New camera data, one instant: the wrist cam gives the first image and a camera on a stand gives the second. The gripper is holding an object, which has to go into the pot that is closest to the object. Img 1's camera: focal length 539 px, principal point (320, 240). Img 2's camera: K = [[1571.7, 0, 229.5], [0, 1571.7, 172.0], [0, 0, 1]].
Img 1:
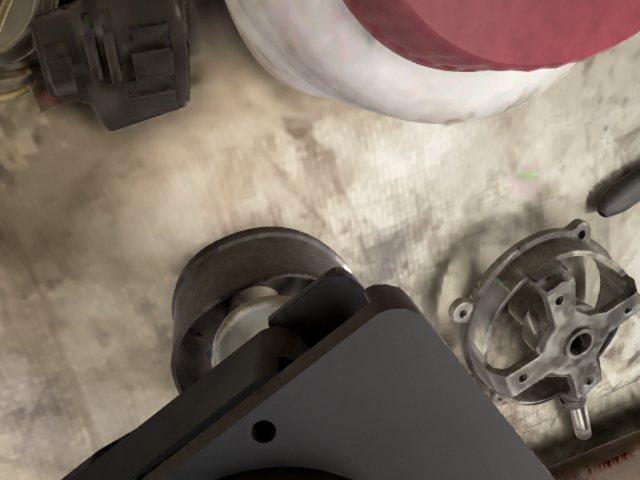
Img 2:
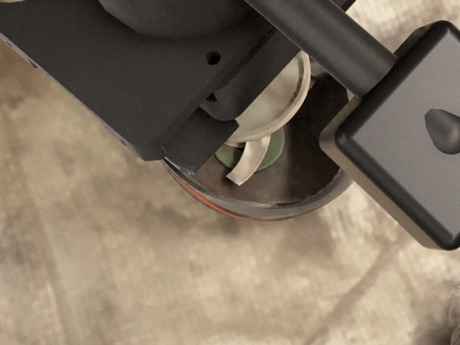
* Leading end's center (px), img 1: (274, 351)
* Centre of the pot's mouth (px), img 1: (275, 366)
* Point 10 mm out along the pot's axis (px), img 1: (281, 381)
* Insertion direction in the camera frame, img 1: [-0.28, -0.31, 0.91]
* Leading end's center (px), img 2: (243, 78)
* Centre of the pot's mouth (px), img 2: (250, 108)
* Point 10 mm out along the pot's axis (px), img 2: (252, 99)
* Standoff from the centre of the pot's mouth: 5 mm
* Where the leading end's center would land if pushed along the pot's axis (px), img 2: (242, 83)
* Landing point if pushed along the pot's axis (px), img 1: (272, 345)
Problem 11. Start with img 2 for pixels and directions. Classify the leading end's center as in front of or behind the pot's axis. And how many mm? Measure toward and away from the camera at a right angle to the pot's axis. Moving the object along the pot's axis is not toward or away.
Behind, 8 mm
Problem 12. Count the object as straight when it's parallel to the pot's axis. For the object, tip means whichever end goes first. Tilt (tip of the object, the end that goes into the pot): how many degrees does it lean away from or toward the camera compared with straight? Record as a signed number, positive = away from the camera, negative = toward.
3°
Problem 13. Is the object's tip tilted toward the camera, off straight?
No.
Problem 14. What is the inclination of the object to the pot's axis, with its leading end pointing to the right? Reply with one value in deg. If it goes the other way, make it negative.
9
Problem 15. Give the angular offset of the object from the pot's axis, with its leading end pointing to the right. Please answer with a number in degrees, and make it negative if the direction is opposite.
9
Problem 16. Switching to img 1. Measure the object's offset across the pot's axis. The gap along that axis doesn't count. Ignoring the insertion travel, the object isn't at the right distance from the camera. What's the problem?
It's too close to the camera.
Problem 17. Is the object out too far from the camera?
No
